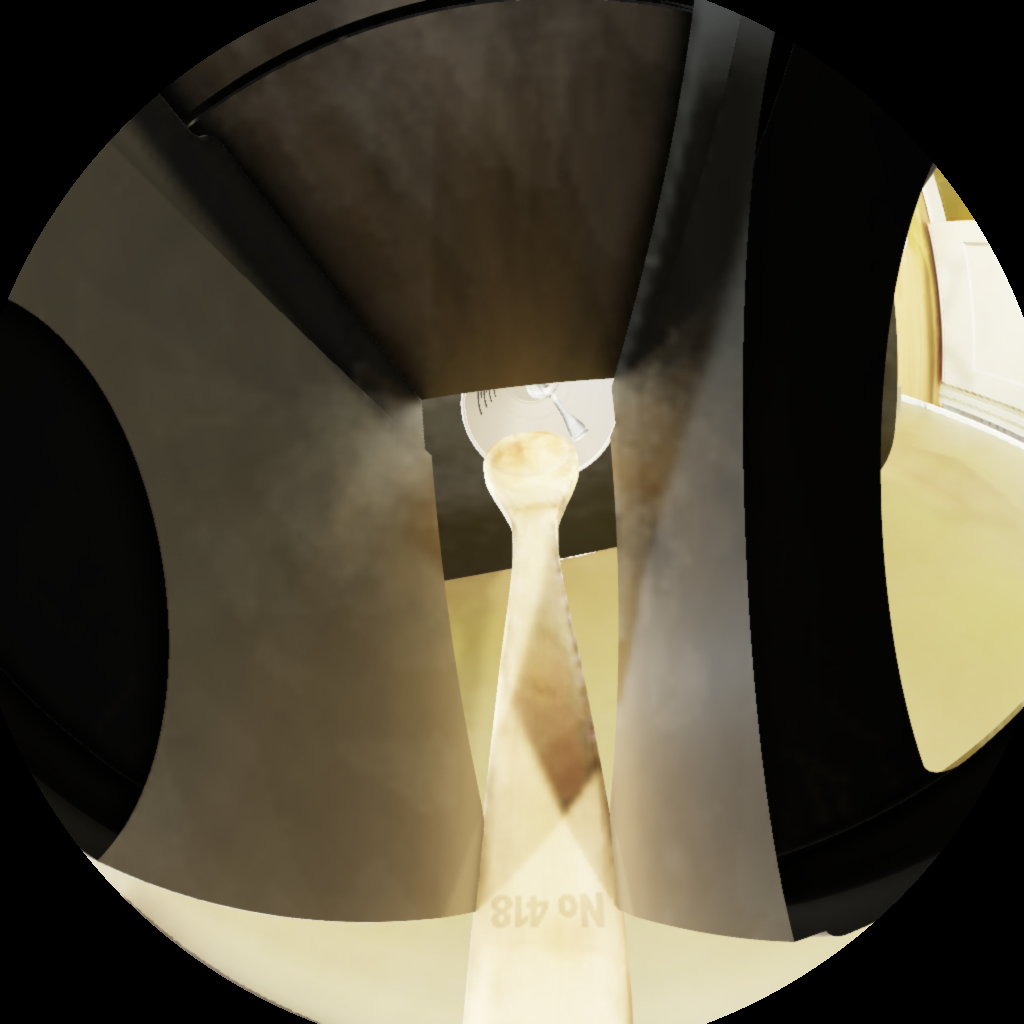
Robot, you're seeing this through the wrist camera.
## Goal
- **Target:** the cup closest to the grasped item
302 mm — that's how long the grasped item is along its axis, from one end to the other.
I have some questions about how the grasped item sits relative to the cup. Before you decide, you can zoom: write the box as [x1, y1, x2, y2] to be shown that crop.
[390, 220, 760, 590]
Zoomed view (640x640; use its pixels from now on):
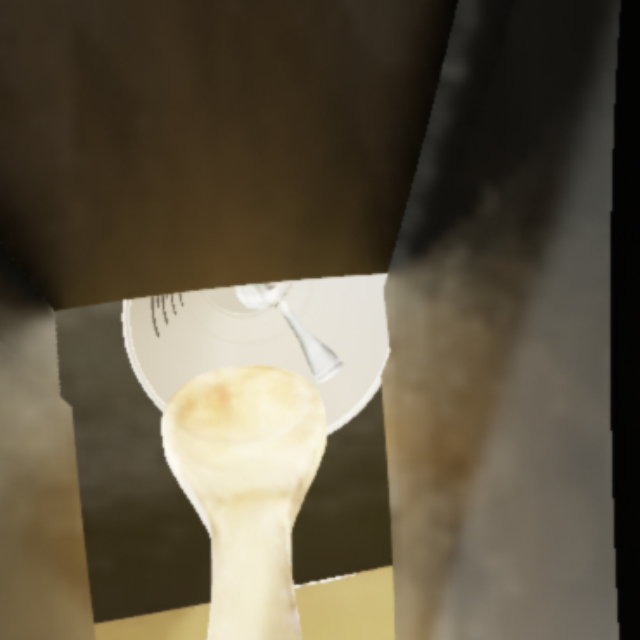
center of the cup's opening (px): [263, 321]
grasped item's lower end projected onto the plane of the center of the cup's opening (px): [238, 367]
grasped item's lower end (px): [239, 374]

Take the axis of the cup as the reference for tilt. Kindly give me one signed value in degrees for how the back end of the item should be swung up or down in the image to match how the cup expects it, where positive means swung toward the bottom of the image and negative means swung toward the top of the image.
-2°
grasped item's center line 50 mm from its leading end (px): [242, 425]
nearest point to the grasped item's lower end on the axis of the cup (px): [265, 325]

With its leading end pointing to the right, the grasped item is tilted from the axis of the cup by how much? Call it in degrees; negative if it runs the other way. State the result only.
1

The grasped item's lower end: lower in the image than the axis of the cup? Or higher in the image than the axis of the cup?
lower
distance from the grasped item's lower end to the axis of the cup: 18.9 mm
